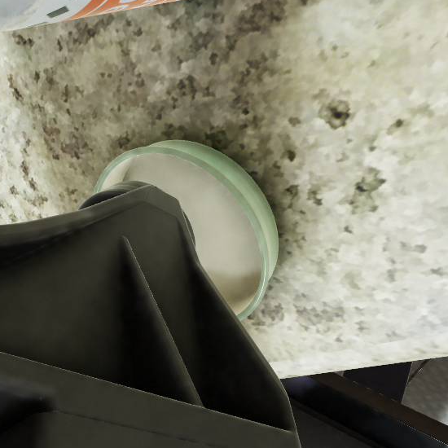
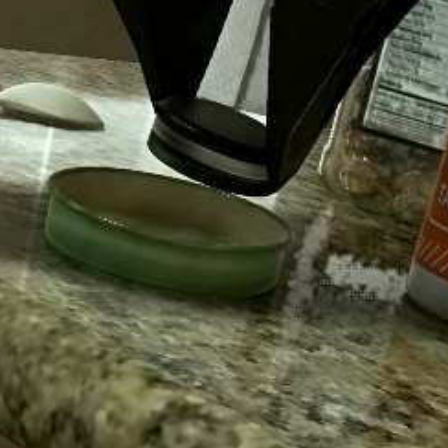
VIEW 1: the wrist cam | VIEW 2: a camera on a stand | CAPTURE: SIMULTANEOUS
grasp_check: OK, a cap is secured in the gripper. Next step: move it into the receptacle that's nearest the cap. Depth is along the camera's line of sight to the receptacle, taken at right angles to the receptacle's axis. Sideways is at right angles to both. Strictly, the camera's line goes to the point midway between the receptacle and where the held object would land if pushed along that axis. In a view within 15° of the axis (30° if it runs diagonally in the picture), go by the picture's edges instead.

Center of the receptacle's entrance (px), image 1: (168, 245)
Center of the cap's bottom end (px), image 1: (140, 237)
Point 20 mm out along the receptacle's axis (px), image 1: (137, 272)
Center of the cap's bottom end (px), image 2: (211, 166)
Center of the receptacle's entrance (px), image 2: (173, 204)
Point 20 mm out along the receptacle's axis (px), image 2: (188, 138)
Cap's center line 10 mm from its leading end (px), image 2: (223, 135)
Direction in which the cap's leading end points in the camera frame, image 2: [-0.37, 0.86, 0.36]
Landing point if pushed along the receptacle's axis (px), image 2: (201, 206)
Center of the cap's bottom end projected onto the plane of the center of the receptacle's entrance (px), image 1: (160, 221)

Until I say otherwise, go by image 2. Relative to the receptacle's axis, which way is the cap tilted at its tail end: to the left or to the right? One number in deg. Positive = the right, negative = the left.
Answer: 7

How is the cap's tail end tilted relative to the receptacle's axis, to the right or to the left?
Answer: Right

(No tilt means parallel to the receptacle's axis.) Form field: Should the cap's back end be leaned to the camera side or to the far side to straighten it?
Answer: The back end should be leaned 5° to the far side.

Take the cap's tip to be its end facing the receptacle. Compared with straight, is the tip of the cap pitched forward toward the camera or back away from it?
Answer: The tip is pitched back away from the camera.

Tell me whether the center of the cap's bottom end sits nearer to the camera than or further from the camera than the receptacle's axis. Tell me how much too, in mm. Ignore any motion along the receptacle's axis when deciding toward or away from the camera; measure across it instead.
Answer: Further, 4.7 mm

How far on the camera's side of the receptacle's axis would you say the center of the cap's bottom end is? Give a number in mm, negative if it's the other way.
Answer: -4.7
